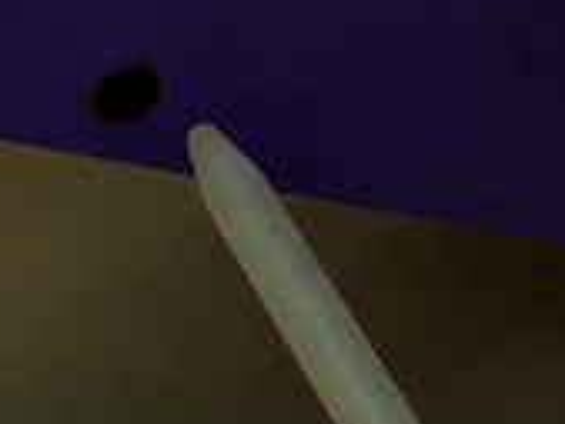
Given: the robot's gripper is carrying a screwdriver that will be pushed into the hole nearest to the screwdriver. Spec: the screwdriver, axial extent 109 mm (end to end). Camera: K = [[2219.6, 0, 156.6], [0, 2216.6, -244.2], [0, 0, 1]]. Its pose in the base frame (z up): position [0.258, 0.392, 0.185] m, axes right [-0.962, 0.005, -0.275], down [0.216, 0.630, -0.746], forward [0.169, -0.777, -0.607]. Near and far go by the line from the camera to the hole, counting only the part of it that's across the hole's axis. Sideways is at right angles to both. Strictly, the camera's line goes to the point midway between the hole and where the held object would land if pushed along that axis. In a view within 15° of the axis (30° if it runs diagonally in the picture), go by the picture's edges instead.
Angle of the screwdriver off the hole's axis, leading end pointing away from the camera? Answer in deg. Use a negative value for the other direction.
-2

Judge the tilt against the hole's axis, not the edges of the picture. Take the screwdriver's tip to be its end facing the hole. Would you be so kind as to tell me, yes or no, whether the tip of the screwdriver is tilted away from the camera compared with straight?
No

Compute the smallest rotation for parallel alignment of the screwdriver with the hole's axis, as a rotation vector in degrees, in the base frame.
[2, 1, 0]

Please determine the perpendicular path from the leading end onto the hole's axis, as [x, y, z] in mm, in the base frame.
[3.2, 1.3, 1.6]

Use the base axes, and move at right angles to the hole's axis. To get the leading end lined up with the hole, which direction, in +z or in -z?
+z

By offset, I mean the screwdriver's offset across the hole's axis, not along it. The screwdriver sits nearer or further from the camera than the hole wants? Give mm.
Further, 2 mm.

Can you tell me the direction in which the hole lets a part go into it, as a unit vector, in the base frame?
[0.38, -0.92, 0.00]
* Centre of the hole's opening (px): (127, 95)
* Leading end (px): (201, 135)
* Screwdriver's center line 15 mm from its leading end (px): (286, 274)
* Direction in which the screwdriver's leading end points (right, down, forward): [-0.38, -0.53, 0.76]
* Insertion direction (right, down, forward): [-0.37, -0.50, 0.78]
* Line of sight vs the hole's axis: 45 degrees
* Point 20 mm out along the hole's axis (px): (229, 272)
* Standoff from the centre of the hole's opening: 6 mm
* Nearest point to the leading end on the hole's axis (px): (155, 143)
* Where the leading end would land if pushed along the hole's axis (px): (172, 88)
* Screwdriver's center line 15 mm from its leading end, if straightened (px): (283, 270)
